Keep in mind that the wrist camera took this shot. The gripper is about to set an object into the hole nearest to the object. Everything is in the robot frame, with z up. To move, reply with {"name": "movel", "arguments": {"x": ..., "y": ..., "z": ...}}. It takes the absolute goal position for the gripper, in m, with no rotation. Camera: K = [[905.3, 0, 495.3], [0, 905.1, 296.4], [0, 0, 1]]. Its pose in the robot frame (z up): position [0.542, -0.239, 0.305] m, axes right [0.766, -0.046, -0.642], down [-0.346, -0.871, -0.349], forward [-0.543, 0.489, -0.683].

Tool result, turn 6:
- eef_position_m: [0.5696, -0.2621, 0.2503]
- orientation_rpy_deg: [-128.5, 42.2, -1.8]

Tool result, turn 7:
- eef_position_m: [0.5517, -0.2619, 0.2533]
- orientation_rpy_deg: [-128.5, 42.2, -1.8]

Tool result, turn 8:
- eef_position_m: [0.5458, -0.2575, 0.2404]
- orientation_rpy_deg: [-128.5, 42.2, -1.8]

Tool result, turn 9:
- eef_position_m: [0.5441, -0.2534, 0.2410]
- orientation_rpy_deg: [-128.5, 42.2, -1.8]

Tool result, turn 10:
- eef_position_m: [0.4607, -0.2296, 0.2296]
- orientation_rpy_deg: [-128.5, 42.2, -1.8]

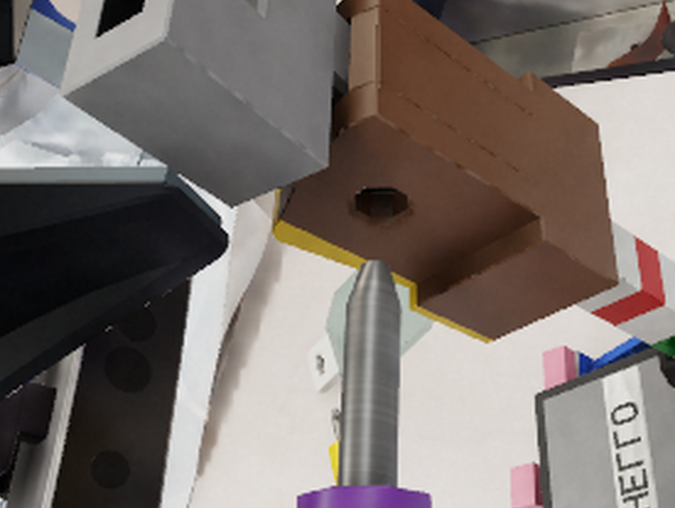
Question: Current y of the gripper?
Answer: -0.2296 m
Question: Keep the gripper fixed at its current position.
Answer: {"name": "movel", "arguments": {"x": 0.4607, "y": -0.2296, "z": 0.2296}}
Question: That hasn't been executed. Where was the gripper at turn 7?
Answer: [0.5517, -0.2619, 0.2533]
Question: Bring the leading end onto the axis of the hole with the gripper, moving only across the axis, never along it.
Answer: {"name": "movel", "arguments": {"x": 0.4589, "y": -0.2296, "z": 0.2272}}
